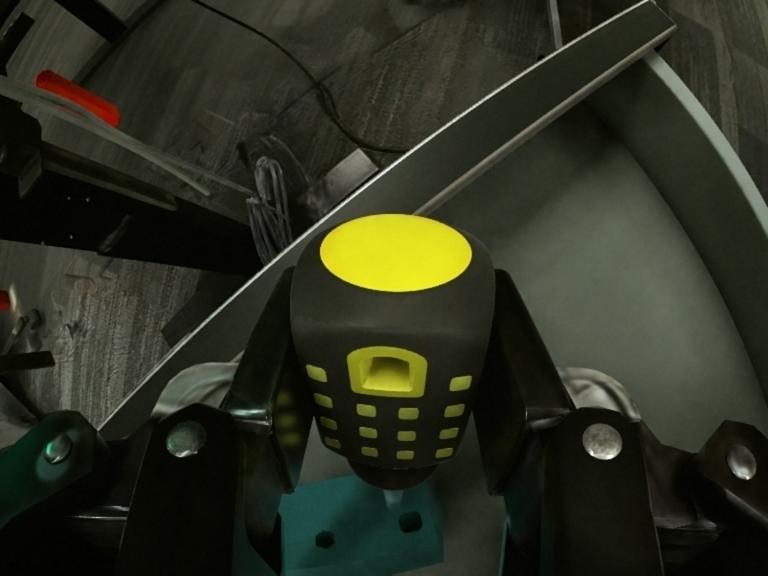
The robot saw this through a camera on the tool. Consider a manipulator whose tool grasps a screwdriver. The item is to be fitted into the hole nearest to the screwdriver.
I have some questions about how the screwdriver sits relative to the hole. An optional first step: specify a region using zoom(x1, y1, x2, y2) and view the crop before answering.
zoom(340, 470, 440, 570)
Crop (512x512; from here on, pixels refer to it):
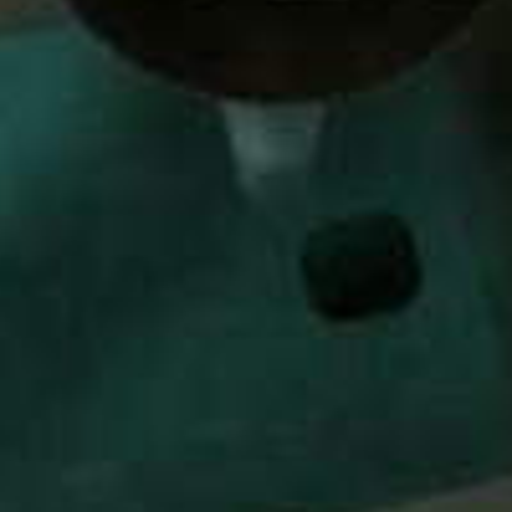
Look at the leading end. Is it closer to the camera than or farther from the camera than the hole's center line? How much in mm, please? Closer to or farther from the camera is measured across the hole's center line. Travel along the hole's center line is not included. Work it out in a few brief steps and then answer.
Leading end at (271, 184), hole at (360, 266)
Gap along the axis ≈ 6.1 mm
Pushed straight in, it lands at (287, 221)
Its miss has a component of 66.6 px farther from the camera
Scale that way ≈ 12.84 px/mm
Offset = 66.6 / 12.84 = 5.2 mm
Answer: Farther, 5.2 mm
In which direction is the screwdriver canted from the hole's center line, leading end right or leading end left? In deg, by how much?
Left, 8°
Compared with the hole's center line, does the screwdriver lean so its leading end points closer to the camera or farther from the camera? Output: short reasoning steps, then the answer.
Leading end at (271, 184)
20 mm back along its center line: (272, 63)
If it were straight, that would be at (209, 36)
The difference has a component of 43.4 px closer to the camera
At about 14.43 px/mm, that's 43.4 / 14.43 = 3.0 mm
Its rear end leans asin(3.0 / 20) = 9° that way, so its leading end points farther from the camera
Answer: Farther
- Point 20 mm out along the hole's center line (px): (311, 134)
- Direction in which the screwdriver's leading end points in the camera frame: [0.01, 0.80, 0.60]
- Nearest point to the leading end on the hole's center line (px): (346, 229)
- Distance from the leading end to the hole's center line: 6.2 mm
